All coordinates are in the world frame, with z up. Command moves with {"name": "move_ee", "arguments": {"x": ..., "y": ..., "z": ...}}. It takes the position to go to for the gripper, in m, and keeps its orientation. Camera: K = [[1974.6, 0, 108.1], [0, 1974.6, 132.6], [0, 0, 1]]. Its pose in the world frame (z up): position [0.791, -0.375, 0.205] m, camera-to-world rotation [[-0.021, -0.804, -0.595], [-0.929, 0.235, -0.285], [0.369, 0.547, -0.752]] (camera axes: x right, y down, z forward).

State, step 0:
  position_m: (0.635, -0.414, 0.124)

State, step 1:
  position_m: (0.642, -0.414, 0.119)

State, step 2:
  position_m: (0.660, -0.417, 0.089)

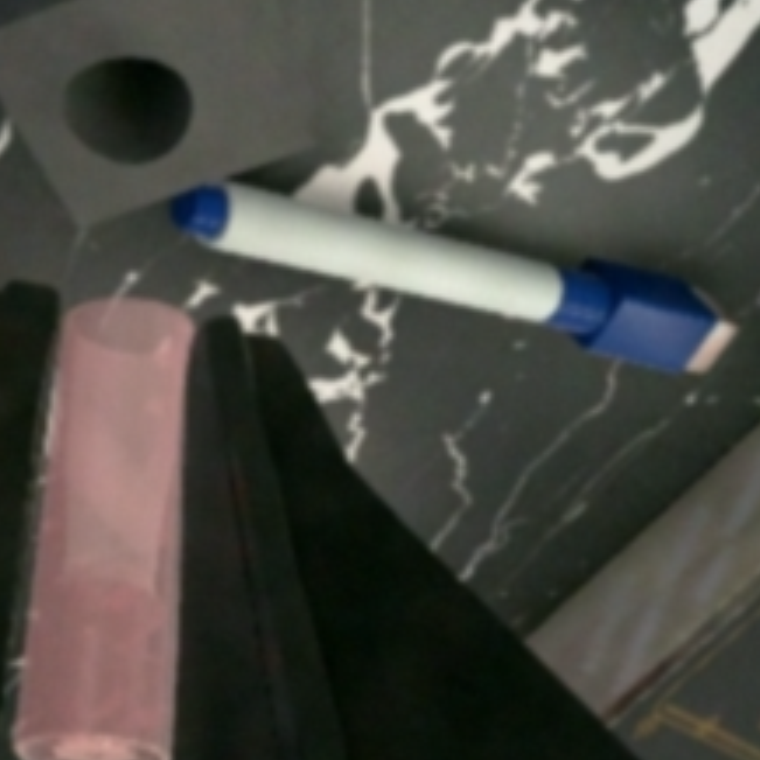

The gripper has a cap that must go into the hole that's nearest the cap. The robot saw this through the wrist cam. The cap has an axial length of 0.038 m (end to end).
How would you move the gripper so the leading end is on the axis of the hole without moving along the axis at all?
{"name": "move_ee", "arguments": {"x": 0.660, "y": -0.416, "z": 0.088}}
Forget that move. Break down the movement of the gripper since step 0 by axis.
(0.025, -0.003, -0.035)
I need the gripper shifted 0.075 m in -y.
{"name": "move_ee", "arguments": {"x": 0.660, "y": -0.492, "z": 0.089}}
